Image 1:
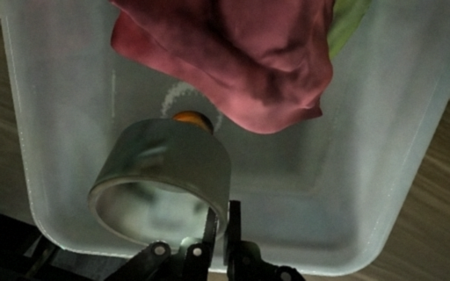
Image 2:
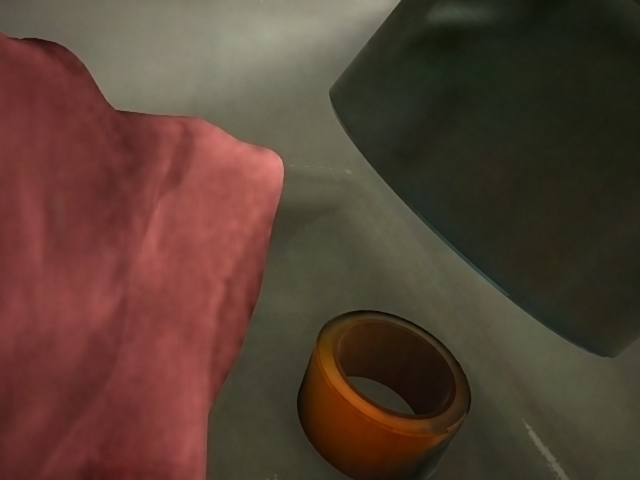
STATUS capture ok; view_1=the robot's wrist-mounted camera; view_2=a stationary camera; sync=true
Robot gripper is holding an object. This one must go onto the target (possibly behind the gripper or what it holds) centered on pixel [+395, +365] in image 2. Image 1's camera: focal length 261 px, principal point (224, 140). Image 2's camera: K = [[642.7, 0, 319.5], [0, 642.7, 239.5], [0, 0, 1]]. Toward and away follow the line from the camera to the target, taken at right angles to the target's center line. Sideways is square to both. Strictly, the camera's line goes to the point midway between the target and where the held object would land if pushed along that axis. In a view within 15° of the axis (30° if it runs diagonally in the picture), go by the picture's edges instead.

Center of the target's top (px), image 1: (187, 139)
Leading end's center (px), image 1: (174, 163)
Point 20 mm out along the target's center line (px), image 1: (185, 148)
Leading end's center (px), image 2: (473, 213)
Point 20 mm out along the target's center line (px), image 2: (419, 311)
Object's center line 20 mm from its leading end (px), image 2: (538, 147)
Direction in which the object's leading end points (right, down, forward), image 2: [-0.63, 0.70, 0.35]
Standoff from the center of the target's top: 54.0 mm
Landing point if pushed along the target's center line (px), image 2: (397, 377)
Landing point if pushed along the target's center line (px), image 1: (183, 138)

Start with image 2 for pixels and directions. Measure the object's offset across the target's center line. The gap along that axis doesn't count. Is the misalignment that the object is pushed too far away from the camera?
No

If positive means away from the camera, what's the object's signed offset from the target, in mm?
-4.0 mm

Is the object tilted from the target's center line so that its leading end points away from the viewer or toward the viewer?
Toward

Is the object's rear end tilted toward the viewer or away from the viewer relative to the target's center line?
Away

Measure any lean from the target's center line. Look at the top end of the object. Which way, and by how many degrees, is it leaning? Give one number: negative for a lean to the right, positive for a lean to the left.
-20°
